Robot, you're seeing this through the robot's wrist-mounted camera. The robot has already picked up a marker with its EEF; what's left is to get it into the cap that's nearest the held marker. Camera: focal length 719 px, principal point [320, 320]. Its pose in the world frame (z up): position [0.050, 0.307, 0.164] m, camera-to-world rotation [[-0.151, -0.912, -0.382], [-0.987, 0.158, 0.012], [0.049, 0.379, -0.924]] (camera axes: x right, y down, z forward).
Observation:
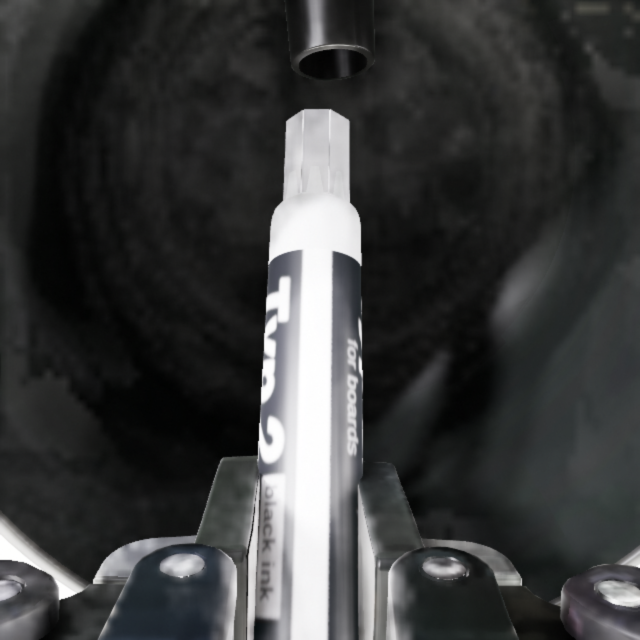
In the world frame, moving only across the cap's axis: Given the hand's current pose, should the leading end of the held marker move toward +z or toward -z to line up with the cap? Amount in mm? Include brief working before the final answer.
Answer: Move to the right ≈ 3.6 mm, along [-0.09, -1.00, 0.05]
Move away from the viewer ≈ -5.4 mm, along [-0.45, -0.01, -0.89]
z: 3.6 × 0.05 + -5.4 × -0.89 = 5.0 mm
=> +z, 5.0 mm

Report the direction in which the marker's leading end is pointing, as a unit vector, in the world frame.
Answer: [0.72, -0.16, -0.67]

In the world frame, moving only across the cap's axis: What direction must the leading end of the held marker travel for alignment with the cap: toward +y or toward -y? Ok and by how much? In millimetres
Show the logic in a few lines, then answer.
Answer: Move to the right ≈ 3.6 mm, along [-0.09, -1.00, 0.05]
Move away from the viewer ≈ -5.4 mm, along [-0.45, -0.01, -0.89]
y: 3.6 × -1.0 + -5.4 × -0.01 = -3.5 mm
=> -y, 3.5 mm

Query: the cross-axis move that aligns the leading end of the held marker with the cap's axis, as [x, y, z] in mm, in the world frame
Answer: [2.1, -3.6, 5.0]

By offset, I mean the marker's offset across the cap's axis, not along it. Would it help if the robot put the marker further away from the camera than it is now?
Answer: No

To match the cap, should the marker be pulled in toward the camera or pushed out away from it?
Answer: Pulled in

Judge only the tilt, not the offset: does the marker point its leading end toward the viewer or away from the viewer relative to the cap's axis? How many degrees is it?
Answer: Away, 16°

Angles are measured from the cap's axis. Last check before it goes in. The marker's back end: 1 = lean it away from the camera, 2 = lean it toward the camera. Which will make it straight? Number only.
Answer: 1

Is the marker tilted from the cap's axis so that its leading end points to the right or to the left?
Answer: Right

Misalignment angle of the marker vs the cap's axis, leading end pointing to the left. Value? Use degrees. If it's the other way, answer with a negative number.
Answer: -4

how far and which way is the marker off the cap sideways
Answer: 3.6 mm left

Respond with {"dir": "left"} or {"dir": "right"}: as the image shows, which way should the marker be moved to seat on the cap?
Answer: {"dir": "right"}
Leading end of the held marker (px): [318, 128]
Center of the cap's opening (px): [333, 64]
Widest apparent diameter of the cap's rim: 69 px
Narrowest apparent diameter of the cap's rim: 29 px
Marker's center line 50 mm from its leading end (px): [312, 372]
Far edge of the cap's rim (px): [333, 78]
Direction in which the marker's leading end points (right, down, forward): [0.02, -0.94, 0.34]
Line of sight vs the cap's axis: 66°
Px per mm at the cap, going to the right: 5.2
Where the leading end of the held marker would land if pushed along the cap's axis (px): [315, 77]
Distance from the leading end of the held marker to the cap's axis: 6.5 mm
